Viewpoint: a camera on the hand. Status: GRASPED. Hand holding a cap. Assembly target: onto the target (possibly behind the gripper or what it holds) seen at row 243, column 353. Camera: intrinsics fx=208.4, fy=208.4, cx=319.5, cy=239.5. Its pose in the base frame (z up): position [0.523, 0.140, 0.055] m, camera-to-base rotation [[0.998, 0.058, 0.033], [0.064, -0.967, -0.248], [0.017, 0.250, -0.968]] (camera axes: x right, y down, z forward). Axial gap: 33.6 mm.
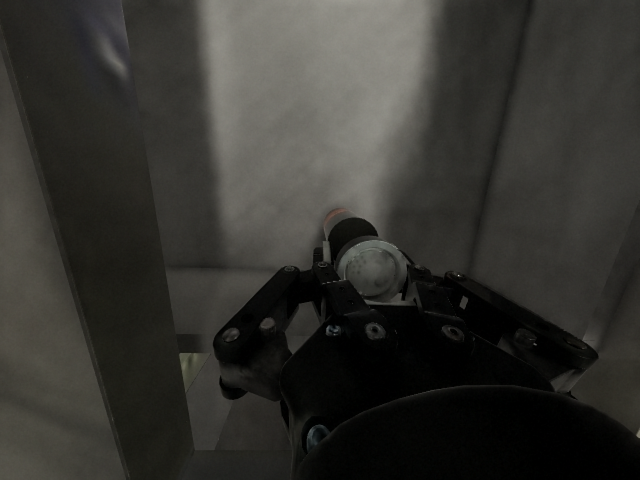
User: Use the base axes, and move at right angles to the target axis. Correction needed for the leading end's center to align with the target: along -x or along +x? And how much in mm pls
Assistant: -x, 3 mm

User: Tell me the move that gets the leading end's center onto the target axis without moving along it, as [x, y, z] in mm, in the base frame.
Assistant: [-3.5, 6.0, 0.0]

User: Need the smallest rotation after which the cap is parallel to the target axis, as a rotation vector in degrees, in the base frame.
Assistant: [0, 0, 0]

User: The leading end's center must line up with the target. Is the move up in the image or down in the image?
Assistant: up

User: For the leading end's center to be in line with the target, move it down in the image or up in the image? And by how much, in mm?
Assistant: up, 6 mm

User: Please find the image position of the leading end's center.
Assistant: [366, 266]

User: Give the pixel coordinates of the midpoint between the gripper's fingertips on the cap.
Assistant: [355, 252]

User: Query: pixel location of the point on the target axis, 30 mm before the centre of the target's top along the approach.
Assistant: [361, 255]

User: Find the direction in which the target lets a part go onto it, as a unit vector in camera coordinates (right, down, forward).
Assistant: [-0.02, -0.25, 0.97]

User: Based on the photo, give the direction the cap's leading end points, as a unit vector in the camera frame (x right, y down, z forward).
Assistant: [-0.02, -0.25, 0.97]

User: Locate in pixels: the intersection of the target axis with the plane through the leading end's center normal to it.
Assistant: [362, 257]

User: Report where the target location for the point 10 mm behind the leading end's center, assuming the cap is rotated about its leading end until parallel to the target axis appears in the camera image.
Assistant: [370, 272]

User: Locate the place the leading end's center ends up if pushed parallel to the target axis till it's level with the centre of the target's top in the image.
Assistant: [356, 250]
